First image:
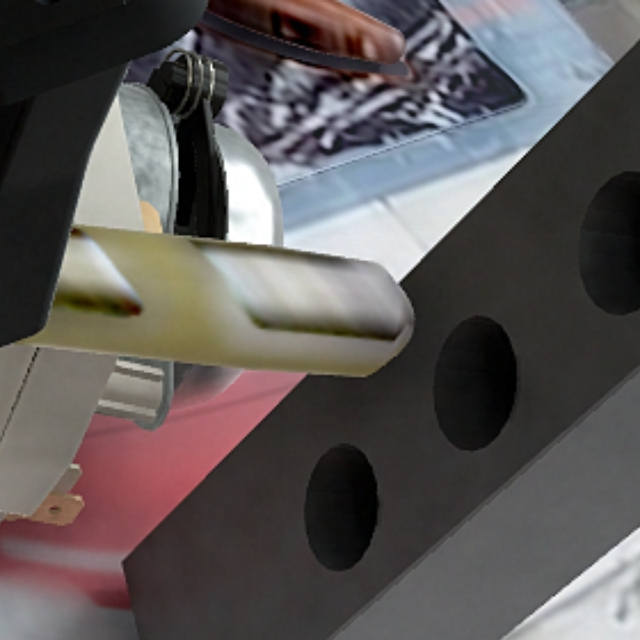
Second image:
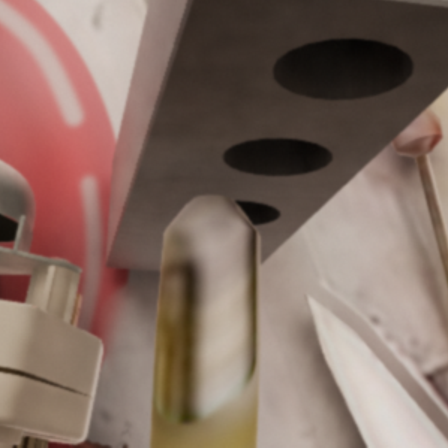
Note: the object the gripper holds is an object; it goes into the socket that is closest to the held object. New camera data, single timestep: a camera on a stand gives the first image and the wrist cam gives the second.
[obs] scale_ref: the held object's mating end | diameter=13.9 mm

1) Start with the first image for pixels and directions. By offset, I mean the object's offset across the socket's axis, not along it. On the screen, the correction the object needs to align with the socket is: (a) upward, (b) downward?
(b) downward
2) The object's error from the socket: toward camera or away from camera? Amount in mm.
Away from camera, 7 mm.
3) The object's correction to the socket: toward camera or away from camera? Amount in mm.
Toward camera, 7 mm.
